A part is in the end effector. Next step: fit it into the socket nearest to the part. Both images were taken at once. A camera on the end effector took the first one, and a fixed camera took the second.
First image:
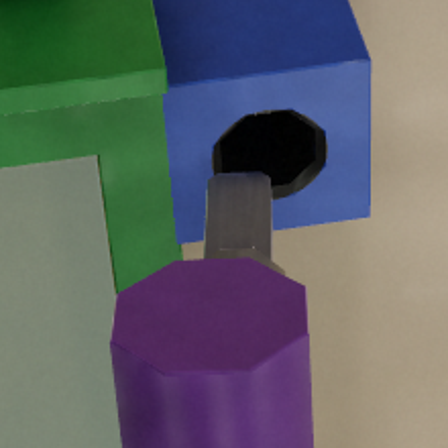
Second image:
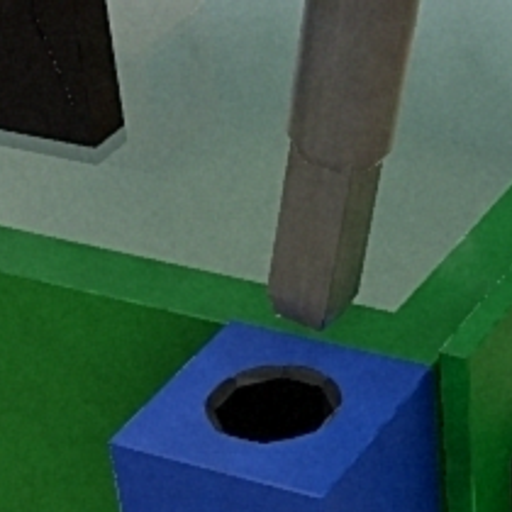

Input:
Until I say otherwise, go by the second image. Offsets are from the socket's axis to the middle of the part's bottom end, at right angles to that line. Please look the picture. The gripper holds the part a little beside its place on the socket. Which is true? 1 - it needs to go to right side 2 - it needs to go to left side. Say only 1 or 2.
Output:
2
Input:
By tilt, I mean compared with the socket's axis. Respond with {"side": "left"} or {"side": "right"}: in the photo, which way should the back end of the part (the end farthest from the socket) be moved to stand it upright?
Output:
{"side": "left"}
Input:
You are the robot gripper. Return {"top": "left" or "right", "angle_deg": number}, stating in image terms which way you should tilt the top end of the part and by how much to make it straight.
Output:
{"top": "left", "angle_deg": 13}
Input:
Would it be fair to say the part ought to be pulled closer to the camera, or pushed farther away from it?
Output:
pulled
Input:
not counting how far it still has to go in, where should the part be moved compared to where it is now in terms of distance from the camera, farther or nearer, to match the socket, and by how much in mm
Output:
nearer, 3.1 mm
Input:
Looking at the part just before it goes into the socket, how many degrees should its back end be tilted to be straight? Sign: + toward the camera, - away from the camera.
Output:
+2°
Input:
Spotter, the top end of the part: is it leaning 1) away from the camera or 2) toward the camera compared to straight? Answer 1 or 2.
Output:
1
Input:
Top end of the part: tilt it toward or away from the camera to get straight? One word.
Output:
toward
